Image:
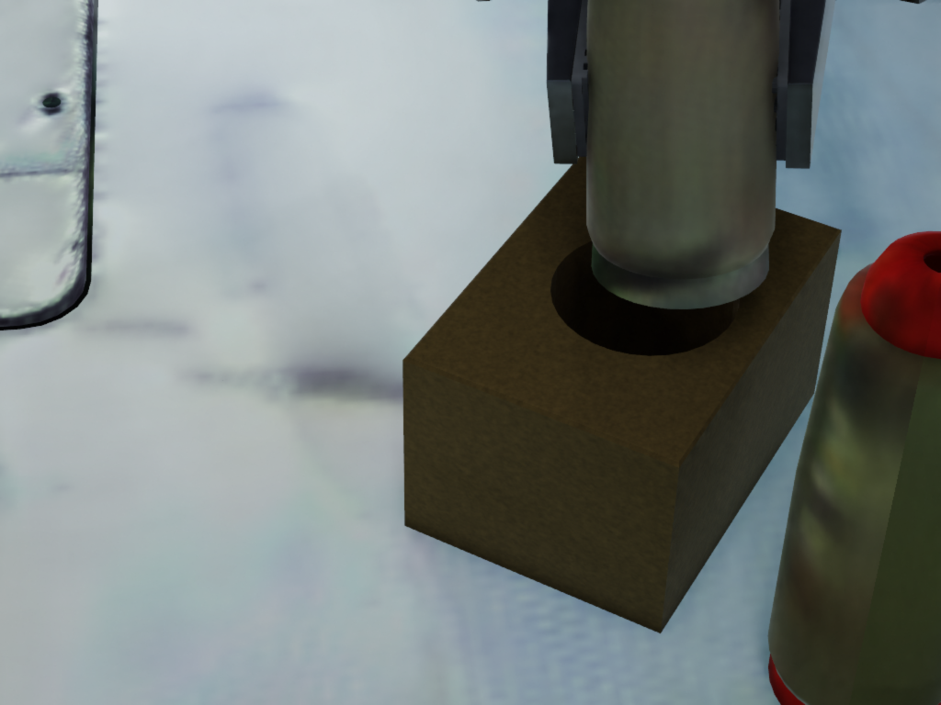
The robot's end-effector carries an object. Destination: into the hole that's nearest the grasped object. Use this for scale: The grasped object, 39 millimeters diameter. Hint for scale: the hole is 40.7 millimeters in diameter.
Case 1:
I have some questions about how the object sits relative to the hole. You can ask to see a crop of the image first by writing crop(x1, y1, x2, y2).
crop(370, 0, 940, 570)
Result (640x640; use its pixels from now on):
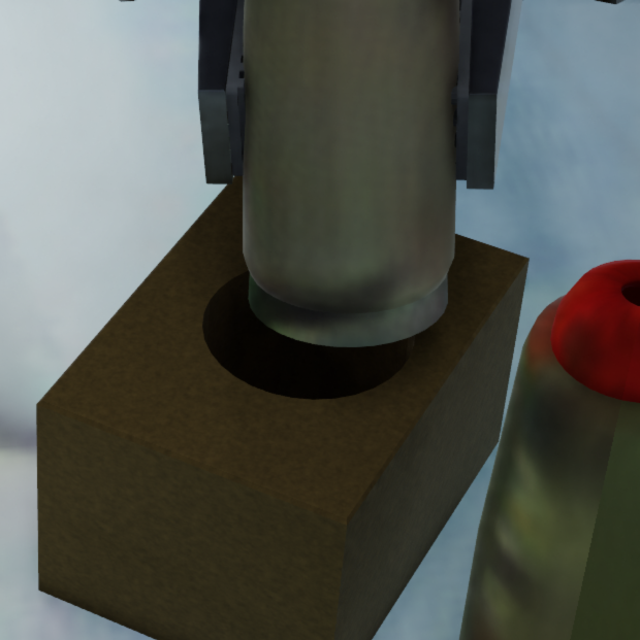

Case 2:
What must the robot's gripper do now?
Swing the object's upper end 4° to the right and 9° toward the viewer, pivoting on its lower end. Move the object 0.68 cm to the left and 0.31 cm away from the viewer. Then slide it straight in.

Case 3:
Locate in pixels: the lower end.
(347, 295)

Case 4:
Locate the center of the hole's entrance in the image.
(308, 328)

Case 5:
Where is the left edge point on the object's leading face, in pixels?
(248, 293)

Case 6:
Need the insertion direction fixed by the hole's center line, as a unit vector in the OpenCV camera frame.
[-0.01, 0.74, 0.67]

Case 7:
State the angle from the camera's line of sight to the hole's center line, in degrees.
50

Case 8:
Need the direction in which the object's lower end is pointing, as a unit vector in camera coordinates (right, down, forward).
[0.04, 0.84, 0.53]

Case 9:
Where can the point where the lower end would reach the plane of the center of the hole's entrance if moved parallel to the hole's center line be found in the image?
(343, 341)

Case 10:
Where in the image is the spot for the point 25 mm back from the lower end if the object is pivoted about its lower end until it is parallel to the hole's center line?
(358, 189)
